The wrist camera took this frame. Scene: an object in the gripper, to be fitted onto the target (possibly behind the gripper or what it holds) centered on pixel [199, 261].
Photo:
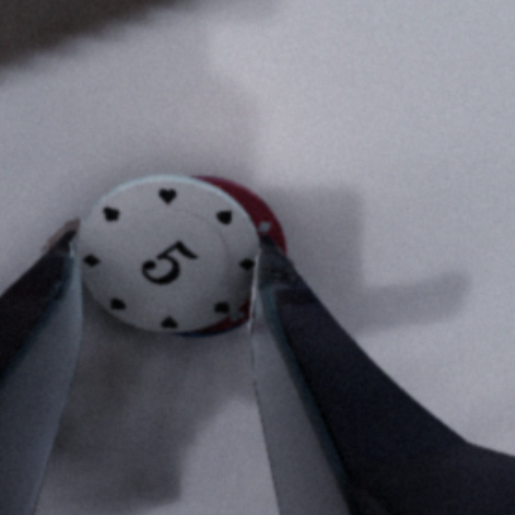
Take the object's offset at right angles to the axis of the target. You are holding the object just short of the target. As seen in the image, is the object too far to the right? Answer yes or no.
No
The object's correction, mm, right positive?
6.7 mm
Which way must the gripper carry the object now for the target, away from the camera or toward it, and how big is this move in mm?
Away from the camera, 2.4 mm.
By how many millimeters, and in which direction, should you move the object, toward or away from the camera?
2.4 mm away from the camera
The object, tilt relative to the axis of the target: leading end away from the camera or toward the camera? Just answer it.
Toward
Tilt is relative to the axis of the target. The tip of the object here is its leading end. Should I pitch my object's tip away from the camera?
Yes.
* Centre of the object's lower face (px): (168, 256)
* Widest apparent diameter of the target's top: 176 px
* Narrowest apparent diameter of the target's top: 154 px
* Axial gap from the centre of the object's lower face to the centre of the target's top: 2.8 mm
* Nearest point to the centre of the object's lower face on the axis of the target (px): (200, 266)
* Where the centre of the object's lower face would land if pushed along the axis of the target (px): (169, 251)
